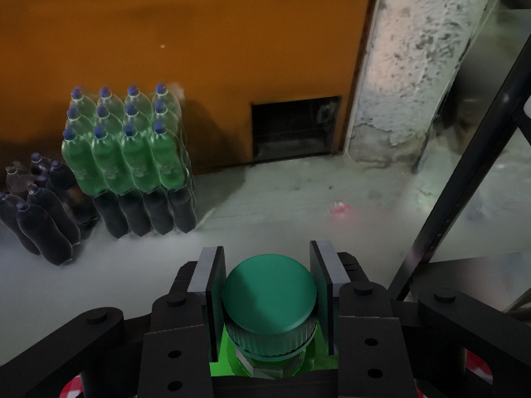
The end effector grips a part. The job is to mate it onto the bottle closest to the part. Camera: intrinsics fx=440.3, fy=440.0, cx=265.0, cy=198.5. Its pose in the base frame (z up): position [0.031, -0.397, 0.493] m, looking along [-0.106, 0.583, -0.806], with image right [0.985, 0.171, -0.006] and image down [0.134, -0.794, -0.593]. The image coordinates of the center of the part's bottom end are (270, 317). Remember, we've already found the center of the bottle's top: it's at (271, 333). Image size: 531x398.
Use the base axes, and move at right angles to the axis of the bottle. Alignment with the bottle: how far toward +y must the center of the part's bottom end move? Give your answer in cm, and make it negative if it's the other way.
-0.4
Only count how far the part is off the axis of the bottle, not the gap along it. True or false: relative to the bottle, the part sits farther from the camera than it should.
True
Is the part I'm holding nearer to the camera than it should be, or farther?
It's farther than it should be.
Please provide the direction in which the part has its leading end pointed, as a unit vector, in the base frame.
[0.06, -0.15, -0.99]
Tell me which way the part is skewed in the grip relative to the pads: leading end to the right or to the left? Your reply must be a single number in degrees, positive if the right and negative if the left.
0
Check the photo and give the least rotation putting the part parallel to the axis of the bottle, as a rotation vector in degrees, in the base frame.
[8, 3, 0]
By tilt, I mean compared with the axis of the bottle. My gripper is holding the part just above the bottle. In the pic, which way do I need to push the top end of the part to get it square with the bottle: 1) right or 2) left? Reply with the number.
1
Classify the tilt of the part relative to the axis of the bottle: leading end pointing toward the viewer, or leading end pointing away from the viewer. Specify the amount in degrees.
9° toward
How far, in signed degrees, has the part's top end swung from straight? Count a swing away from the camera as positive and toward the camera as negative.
+9°
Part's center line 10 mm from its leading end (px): (269, 301)
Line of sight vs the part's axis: 30°
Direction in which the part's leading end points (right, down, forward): [0.04, 0.71, 0.70]
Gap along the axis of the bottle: 0.5 cm
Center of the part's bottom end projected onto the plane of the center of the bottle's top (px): (270, 322)
